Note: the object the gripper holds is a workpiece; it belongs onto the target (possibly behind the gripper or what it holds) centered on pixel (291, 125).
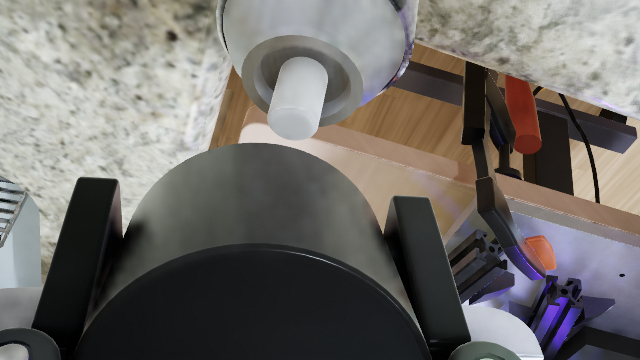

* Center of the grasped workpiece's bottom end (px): (255,267)
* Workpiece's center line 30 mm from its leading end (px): (254,350)
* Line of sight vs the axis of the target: 47°
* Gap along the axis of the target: 38.9 mm
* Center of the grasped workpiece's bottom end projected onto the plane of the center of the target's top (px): (290,125)
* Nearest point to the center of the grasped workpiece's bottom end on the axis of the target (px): (256,267)
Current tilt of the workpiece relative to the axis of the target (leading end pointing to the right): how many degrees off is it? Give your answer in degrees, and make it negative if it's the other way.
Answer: -6
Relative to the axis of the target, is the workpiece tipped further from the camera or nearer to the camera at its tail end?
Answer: Nearer
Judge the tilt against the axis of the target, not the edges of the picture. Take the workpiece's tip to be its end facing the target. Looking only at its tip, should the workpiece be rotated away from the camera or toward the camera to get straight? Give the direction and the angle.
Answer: Toward the camera, 34°
